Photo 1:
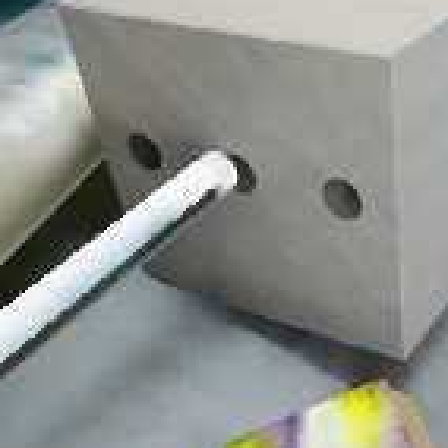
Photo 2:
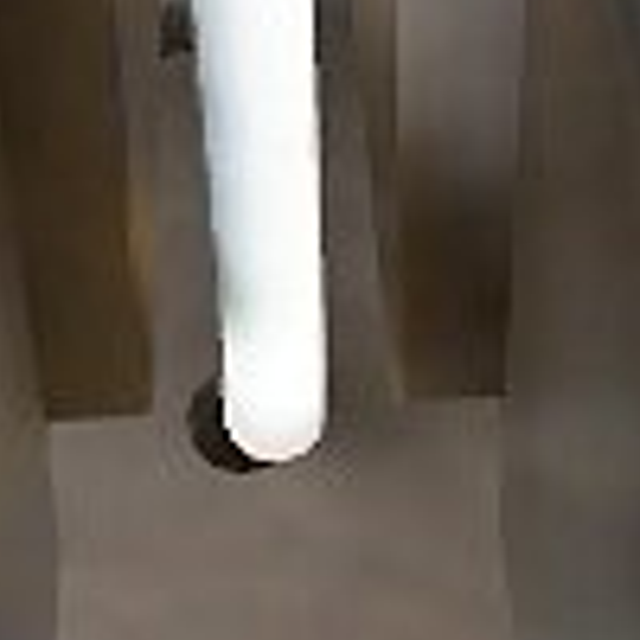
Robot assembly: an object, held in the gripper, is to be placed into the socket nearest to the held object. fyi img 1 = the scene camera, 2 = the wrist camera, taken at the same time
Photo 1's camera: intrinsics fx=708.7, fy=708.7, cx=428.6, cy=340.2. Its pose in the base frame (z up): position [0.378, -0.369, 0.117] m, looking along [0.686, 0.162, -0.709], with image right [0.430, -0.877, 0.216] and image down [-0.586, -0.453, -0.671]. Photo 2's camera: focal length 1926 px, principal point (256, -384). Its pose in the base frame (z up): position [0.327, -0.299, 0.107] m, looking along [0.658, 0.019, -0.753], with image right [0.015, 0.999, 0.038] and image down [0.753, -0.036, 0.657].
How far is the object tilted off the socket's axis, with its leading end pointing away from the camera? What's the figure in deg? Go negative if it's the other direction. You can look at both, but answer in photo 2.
-4
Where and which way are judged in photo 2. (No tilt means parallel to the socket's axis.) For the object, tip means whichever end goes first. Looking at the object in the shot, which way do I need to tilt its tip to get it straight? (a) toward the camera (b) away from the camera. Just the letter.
b
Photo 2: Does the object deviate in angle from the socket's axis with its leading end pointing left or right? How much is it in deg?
Right, 1°
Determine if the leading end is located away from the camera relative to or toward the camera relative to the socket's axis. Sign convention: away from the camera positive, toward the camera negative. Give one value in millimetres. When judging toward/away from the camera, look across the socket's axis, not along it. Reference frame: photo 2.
-1
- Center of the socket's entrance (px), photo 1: (237, 174)
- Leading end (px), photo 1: (222, 168)
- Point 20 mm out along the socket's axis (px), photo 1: (167, 222)
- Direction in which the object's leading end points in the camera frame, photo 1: [0.43, -0.65, 0.63]
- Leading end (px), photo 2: (275, 418)
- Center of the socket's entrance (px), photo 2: (241, 419)
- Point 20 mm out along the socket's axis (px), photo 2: (235, 288)
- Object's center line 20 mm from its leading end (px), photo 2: (266, 268)
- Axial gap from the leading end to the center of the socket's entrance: 1 mm
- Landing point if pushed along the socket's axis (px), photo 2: (275, 424)
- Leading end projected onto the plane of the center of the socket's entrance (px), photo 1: (226, 166)
